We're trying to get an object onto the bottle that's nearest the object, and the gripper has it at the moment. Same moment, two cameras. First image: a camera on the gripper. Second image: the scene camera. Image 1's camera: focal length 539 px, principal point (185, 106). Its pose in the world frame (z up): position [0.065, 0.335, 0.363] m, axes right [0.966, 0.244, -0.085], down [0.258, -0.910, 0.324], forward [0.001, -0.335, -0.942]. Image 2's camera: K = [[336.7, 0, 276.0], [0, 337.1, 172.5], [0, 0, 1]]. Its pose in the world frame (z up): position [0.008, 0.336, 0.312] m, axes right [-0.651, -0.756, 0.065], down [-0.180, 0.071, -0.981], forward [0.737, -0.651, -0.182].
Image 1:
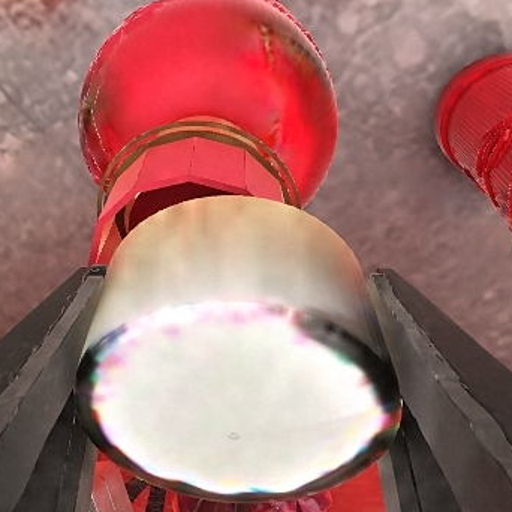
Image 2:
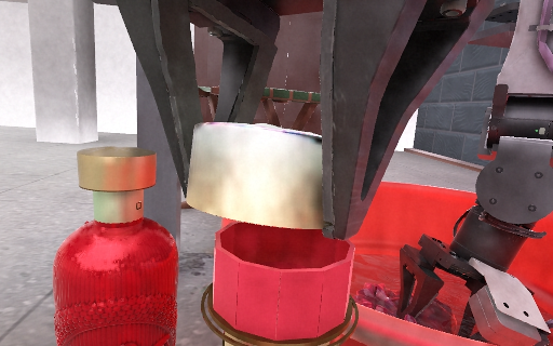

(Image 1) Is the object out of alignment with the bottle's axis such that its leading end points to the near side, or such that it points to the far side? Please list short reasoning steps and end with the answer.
Leading end at (232, 295)
20 mm back along its center line: (232, 403)
If it were straight, that would be at (232, 387)
The difference has a component of 17.5 px to the far side
At about 5.36 px/mm, that's 17.5 / 5.36 = 3.3 mm
Its rear end leans asin(3.3 / 20) = 9° that way, so its leading end points to the near side
=> Near side
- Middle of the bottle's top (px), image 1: (191, 271)
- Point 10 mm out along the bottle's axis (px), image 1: (187, 306)
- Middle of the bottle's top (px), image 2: (284, 238)
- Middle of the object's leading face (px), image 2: (264, 211)
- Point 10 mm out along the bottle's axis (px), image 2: (286, 205)
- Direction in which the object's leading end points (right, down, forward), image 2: [-0.15, 0.99, 0.04]
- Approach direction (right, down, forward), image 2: [-0.06, 0.98, 0.18]
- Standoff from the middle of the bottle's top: 6.4 mm
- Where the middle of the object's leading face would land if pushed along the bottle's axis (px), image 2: (262, 231)
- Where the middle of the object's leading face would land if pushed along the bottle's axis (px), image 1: (232, 273)
